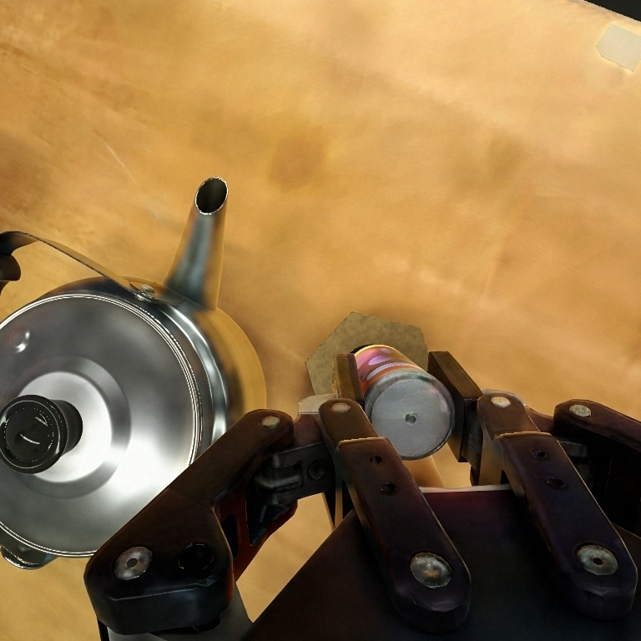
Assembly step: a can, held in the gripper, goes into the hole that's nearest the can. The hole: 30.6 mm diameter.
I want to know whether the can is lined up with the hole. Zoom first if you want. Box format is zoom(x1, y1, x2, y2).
zoom(310, 280, 480, 450)
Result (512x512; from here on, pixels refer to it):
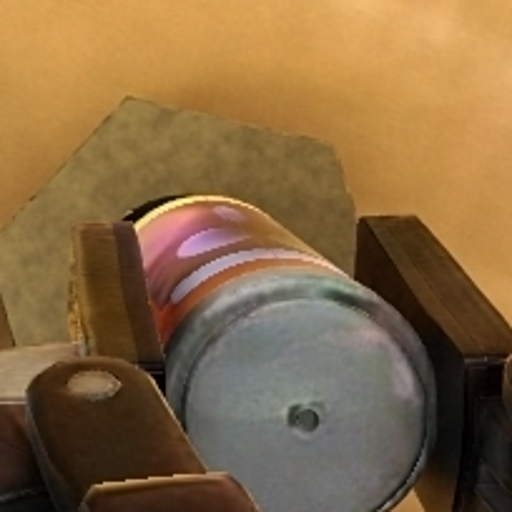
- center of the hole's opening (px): [188, 298]
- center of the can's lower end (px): [205, 291]
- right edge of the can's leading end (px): [305, 289]
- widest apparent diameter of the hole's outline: 215 px
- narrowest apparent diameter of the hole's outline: 206 px
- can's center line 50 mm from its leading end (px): [274, 405]
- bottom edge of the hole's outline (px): [188, 405]
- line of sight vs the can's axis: 16 degrees
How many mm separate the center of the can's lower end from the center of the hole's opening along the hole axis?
Can't tell exactly from nearly end-on: about 0 to 19 mm. A side view would help.
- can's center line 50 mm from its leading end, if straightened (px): [201, 325]
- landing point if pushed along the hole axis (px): [205, 287]
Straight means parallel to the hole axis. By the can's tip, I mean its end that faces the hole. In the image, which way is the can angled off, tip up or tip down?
Tip up
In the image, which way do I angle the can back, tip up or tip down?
Tip down
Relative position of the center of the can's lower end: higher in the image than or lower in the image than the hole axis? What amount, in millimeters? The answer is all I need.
higher, 1.6 mm
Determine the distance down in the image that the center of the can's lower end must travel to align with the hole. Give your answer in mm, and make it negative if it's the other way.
1.6
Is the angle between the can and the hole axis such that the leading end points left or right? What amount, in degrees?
left, 8 degrees
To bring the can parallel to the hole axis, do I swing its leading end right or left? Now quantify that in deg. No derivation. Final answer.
right, 8 degrees
